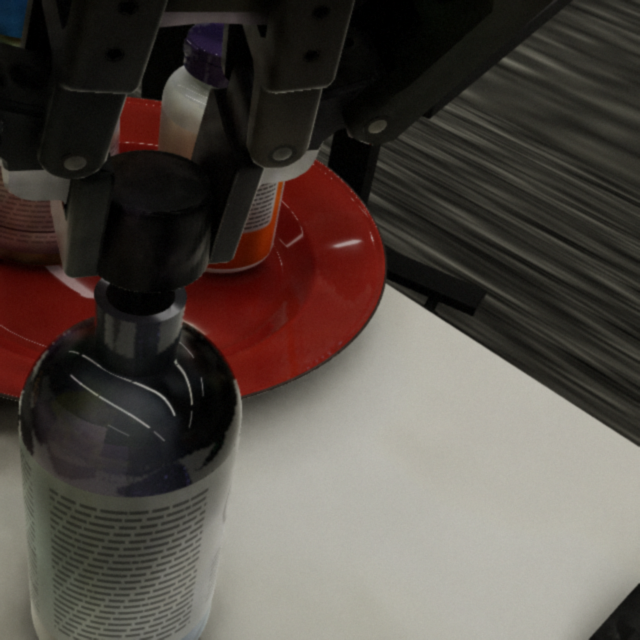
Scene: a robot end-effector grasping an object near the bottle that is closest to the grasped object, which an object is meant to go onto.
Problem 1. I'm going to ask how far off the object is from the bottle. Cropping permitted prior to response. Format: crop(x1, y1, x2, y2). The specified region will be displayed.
crop(30, 150, 320, 440)
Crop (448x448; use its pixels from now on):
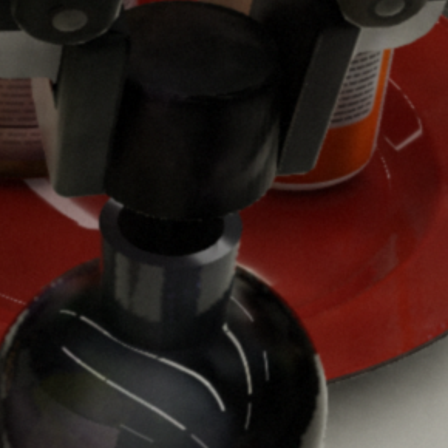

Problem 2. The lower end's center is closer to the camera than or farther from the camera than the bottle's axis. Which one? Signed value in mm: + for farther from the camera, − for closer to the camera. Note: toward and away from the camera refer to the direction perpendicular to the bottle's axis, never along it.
-6.1

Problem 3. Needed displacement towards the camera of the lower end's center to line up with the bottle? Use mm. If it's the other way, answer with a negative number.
-6.1
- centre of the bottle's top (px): [171, 222]
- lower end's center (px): [183, 164]
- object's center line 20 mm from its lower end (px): [189, 49]
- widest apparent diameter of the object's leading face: 186 px
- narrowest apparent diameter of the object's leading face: 110 px
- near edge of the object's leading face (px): [180, 223]
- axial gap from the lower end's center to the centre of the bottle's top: 15.9 mm
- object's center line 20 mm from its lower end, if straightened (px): [191, 48]
